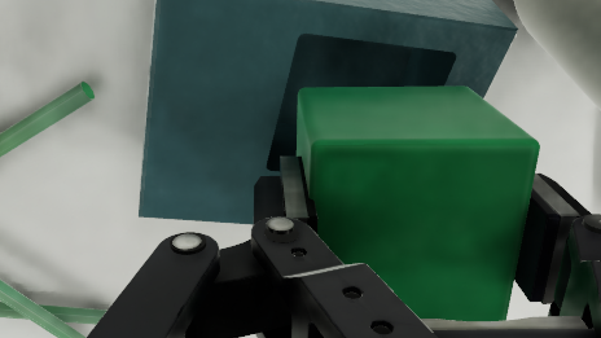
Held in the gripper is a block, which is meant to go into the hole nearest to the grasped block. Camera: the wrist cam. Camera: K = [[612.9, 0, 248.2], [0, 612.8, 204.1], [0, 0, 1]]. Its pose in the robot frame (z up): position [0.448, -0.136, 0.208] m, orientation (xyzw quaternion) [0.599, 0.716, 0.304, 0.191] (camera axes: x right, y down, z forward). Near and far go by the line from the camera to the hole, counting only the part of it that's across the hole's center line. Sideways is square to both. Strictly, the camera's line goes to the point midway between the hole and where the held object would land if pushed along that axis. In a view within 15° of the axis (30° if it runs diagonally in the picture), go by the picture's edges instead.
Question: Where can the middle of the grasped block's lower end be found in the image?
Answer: (376, 166)

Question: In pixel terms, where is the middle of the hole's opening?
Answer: (356, 115)

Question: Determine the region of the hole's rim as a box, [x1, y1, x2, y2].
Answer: [265, 32, 458, 181]

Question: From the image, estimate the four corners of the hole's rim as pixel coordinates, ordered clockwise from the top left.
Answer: (299, 32), (458, 53), (402, 181), (265, 170)

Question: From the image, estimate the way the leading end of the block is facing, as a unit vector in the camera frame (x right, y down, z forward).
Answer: [0.01, -0.42, 0.91]

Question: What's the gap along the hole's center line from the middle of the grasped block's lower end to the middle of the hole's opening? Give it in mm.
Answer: 20.6 mm

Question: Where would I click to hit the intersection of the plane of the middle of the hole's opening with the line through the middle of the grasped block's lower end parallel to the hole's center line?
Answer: (361, 128)

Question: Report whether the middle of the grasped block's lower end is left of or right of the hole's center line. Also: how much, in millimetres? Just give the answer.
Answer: Right, 0.1 mm

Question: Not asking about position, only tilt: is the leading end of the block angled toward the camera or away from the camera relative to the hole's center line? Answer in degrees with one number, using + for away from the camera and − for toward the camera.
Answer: 18

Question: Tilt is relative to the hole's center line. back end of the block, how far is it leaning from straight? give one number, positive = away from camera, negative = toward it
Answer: -18°

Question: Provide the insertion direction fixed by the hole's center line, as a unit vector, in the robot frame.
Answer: [0.00, 0.00, -1.00]

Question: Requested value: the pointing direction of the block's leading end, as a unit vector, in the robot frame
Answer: [0.27, 0.16, -0.95]

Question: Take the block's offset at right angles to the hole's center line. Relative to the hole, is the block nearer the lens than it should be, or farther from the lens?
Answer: Farther

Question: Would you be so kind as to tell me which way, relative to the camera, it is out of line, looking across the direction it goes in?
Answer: Away from the camera

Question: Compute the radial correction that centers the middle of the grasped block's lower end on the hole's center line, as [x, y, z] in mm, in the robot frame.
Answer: [-4.5, -3.4, 0.0]

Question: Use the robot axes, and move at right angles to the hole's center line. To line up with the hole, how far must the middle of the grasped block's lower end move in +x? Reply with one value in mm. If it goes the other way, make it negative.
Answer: -4.5

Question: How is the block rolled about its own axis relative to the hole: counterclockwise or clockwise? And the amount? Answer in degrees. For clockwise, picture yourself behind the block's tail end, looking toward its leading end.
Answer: Counterclockwise, 10°

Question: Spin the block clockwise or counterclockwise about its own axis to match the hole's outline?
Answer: Clockwise
